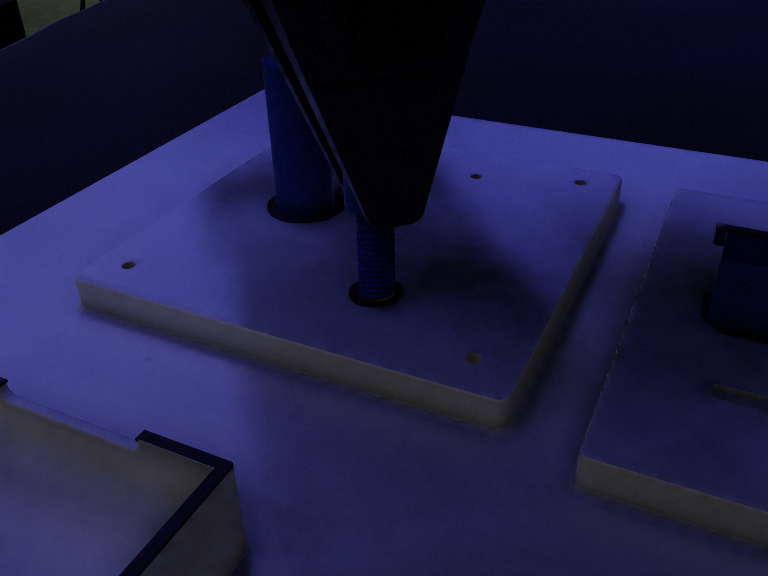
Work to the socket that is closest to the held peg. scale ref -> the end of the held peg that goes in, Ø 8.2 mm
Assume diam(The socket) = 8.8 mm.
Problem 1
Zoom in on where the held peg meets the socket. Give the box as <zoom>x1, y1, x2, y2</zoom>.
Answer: <zoom>310, 220, 460, 370</zoom>
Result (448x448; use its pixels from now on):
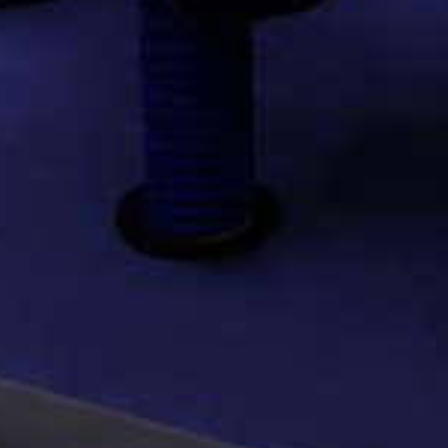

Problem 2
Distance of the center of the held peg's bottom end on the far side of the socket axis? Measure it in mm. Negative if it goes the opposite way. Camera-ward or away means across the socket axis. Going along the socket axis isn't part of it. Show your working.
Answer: Leading end at (200, 210), socket at (196, 214)
Gap along the axis ≈ 3.4 mm
Pushed straight in, it lands at (201, 248)
Its miss has a component of 33.7 px toward the camera
Scale that way ≈ 7.24 px/mm
Offset = 33.7 / 7.24 = 4.7 mm
Final answer: -4.7

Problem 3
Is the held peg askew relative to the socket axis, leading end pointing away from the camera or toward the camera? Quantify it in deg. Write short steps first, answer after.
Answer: If it were straight, the held peg would be seen about 57° from end-on
It's seen about 62° from end-on
Its back end leans 62 - 57 = 5° away from the camera, so its leading end points toward the camera
Final answer: Toward, 5 degrees
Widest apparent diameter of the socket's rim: 114 px
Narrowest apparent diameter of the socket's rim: 62 px
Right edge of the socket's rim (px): (254, 212)
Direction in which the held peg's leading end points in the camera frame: [0.02, 0.88, 0.47]
